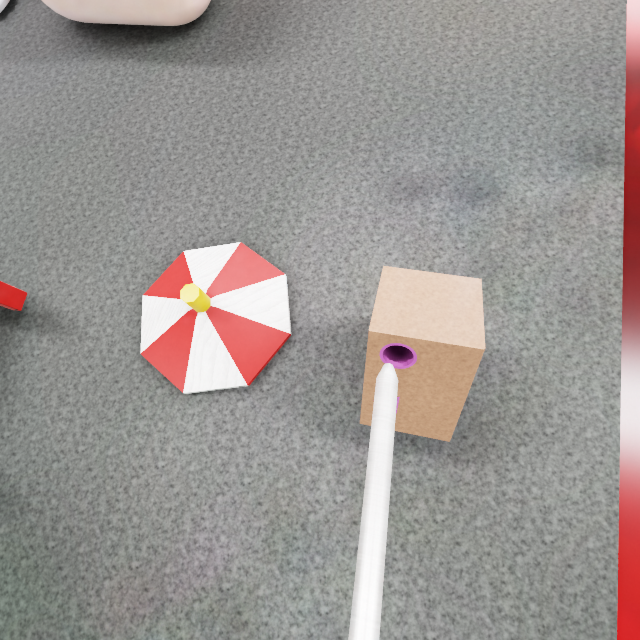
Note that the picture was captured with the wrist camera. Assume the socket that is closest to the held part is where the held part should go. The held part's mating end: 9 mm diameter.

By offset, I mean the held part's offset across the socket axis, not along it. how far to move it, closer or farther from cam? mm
farther, 8 mm

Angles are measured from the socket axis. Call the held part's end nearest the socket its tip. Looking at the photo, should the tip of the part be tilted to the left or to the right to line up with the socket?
To the right.

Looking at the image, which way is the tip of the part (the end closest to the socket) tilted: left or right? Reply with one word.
left

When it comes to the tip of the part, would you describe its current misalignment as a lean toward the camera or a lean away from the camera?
Toward

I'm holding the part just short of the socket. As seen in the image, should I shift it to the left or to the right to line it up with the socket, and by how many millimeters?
To the right, 3 mm

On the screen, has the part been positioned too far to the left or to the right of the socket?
It has been positioned too far to the left.

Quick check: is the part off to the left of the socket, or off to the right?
It's off to the left.
